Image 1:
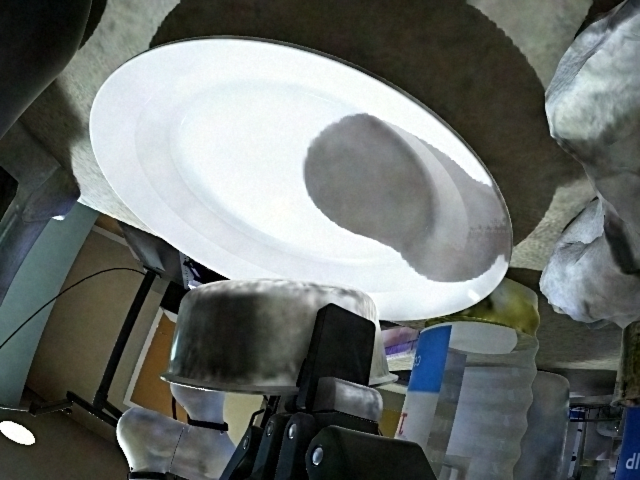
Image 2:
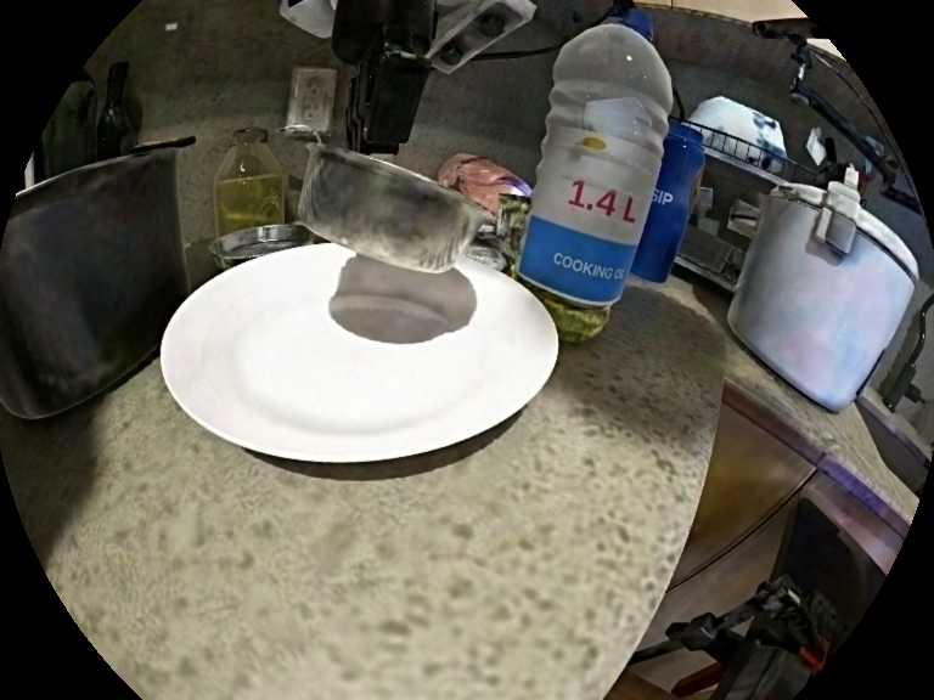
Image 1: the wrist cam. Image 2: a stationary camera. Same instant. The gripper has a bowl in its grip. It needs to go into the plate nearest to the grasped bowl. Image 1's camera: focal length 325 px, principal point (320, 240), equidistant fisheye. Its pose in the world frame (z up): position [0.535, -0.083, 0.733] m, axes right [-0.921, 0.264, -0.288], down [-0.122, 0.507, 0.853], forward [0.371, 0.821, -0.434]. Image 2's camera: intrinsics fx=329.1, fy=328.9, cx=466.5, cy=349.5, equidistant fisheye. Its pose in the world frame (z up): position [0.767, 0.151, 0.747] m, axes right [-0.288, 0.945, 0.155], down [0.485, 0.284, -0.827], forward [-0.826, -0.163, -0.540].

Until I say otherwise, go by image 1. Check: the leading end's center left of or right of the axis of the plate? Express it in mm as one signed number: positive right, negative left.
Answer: 10.7
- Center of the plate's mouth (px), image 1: (276, 240)
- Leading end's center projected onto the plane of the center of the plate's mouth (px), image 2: (370, 290)
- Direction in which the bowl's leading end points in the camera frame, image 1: [-0.02, -0.94, 0.34]
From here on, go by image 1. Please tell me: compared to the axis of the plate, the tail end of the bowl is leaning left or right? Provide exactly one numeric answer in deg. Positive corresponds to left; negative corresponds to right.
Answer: -19
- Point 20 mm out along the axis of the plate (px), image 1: (263, 274)
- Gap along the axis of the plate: 28.6 mm
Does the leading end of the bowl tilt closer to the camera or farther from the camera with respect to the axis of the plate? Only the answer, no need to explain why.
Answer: Closer
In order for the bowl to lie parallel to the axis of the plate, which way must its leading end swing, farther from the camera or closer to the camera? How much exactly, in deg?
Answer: Farther, 3 degrees
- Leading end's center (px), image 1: (277, 296)
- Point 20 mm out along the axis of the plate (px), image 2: (357, 262)
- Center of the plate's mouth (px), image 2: (356, 295)
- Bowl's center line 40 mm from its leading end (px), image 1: (277, 377)
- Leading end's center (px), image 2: (372, 244)
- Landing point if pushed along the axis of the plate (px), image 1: (295, 246)
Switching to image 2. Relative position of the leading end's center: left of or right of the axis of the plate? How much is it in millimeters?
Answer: Right, 8.4 mm
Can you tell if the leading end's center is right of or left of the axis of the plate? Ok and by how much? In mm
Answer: Right, 8.4 mm
